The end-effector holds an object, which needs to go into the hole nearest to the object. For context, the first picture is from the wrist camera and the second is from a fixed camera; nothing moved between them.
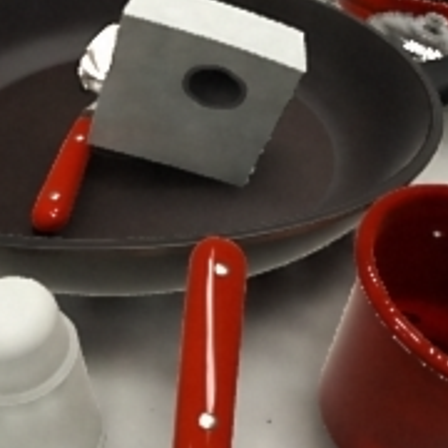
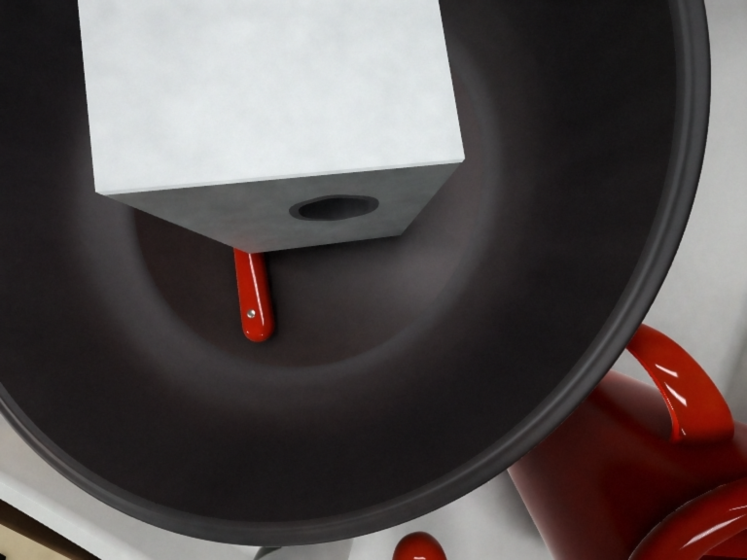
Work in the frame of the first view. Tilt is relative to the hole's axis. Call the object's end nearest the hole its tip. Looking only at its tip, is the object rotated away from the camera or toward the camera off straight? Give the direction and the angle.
Toward the camera, 2°
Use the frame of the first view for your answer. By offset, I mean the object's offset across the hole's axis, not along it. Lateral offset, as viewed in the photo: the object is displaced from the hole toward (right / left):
Right
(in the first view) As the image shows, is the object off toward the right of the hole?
Yes
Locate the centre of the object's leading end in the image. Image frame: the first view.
[220, 242]
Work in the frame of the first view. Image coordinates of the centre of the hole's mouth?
[214, 87]
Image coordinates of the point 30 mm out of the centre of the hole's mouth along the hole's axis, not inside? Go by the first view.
[208, 120]
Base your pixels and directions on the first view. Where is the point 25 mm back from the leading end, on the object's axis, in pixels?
[214, 302]
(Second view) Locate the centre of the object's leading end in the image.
[415, 538]
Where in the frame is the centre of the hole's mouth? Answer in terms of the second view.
[335, 209]
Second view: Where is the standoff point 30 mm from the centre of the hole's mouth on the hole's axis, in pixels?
[348, 299]
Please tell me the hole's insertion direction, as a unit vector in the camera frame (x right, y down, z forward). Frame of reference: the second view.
[-0.14, -0.99, 0.05]
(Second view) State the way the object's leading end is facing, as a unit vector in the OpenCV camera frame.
[-0.15, -0.99, 0.01]
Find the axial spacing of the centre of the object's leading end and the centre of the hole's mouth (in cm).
10.49
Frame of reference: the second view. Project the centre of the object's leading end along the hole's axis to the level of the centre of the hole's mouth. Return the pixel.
[366, 203]
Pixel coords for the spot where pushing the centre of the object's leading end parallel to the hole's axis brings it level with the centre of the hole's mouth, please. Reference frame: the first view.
[238, 90]
